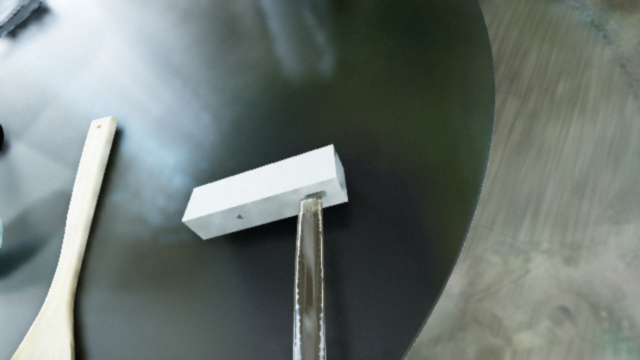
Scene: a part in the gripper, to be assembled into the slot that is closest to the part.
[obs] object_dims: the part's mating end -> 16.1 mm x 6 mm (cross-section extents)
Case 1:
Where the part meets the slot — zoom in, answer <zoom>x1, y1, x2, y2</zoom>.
<zoom>260, 170, 370, 280</zoom>
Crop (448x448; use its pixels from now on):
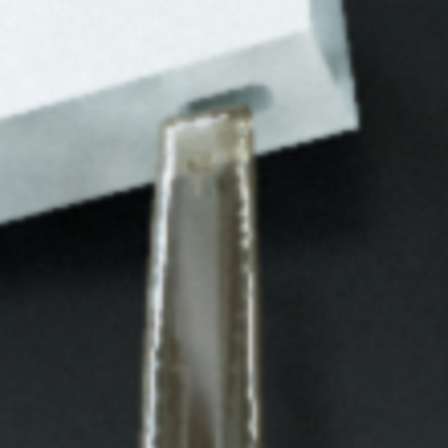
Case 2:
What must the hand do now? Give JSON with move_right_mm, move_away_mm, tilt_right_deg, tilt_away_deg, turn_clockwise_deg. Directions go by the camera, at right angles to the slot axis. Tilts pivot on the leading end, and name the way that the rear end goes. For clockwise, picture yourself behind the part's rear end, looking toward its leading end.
{"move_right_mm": 3.5, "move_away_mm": 2.4, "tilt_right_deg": 1, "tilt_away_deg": 6, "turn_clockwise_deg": -8}
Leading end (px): (206, 117)
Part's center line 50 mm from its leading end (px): (204, 366)
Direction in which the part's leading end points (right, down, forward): [-0.02, -0.62, 0.78]
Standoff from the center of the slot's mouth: 5 mm
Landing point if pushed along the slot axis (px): (206, 97)
